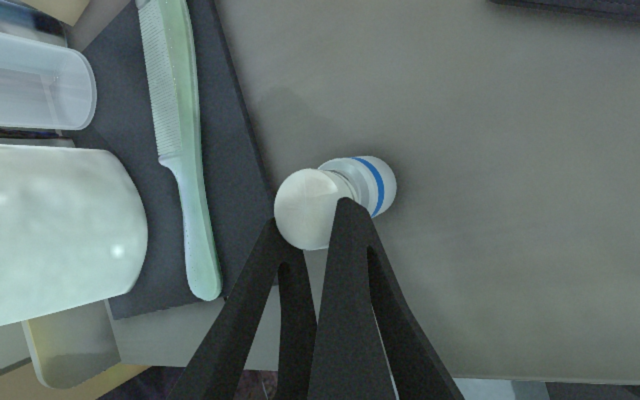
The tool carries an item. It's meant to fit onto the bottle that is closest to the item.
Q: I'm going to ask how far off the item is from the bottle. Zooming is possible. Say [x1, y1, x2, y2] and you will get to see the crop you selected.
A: [290, 130, 440, 280]
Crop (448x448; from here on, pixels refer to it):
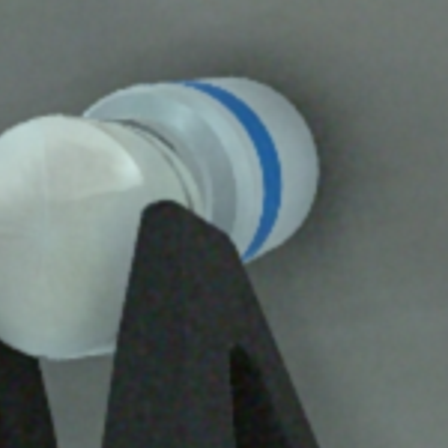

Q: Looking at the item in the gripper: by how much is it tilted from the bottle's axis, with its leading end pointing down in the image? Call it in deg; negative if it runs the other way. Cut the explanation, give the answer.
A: 9

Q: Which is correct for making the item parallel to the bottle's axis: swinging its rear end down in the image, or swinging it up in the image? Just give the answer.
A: down

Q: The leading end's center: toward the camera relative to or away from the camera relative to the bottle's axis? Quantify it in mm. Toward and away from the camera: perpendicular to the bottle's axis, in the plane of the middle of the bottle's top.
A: 1 mm toward

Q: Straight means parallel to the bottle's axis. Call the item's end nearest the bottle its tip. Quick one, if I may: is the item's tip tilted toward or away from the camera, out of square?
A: Away

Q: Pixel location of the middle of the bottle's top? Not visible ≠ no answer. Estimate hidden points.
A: (118, 201)

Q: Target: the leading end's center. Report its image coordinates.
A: (100, 237)

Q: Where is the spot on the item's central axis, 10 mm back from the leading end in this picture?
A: (56, 236)

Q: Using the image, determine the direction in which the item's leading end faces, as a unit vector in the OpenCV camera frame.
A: [0.50, 0.03, 0.87]

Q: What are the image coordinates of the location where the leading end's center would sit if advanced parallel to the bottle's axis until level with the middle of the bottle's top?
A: (134, 226)

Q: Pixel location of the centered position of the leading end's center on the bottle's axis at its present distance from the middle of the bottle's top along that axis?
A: (84, 210)

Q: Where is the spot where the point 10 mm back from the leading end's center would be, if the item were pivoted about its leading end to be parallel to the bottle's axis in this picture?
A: (56, 252)
